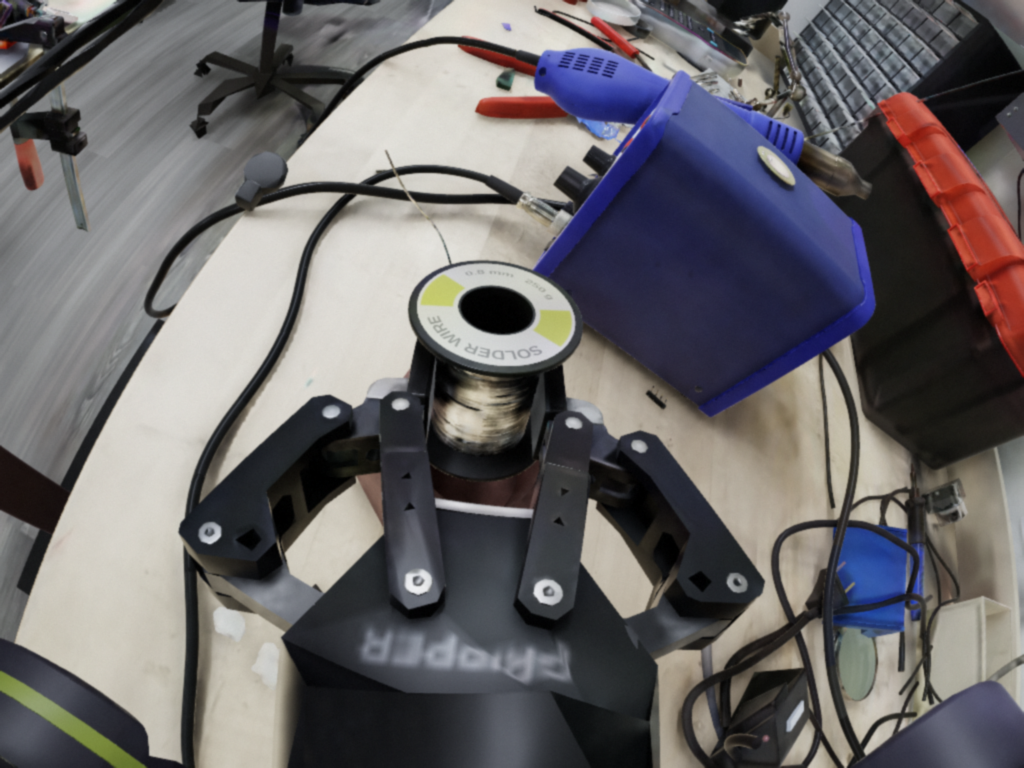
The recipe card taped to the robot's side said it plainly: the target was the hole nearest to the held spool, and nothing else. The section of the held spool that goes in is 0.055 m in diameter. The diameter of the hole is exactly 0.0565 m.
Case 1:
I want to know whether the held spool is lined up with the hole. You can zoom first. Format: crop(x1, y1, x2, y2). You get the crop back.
crop(290, 120, 840, 670)
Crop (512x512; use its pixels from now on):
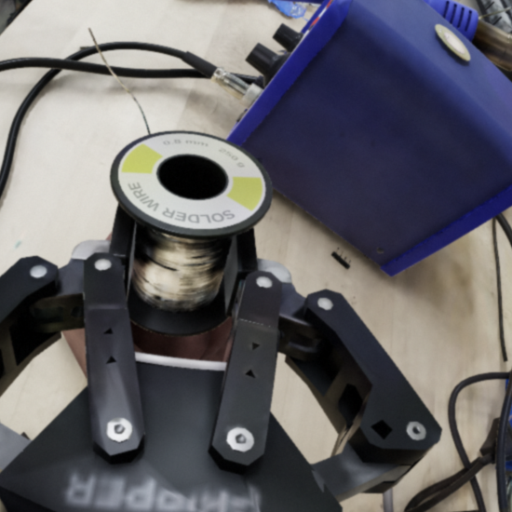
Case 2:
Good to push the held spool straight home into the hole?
Not yet. Swing the held spool's back end 14° to the right and 17° toward the bottom of the picture, pivoting on its leading end. Shift the held spool 4.9 mm to the right and 3.6 mm toward the bottom of the picture. Then slide it straight in.
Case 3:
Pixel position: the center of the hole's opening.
(176, 299)
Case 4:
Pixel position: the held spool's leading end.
(175, 280)
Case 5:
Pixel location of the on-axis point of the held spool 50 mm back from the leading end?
(191, 186)
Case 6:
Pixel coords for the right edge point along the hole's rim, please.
(235, 308)
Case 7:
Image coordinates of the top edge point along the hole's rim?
(178, 240)
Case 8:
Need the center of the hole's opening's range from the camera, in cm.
21.0 cm
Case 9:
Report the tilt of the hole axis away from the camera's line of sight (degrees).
28°
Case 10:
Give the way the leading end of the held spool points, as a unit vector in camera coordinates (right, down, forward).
[-0.15, 0.68, 0.71]
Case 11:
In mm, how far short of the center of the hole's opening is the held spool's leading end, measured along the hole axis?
11.1 mm
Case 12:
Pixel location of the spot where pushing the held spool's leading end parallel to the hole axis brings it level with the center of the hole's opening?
(166, 289)
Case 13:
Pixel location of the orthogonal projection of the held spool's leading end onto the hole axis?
(186, 290)
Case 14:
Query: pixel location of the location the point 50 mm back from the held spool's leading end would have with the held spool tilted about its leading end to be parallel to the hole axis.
(228, 225)
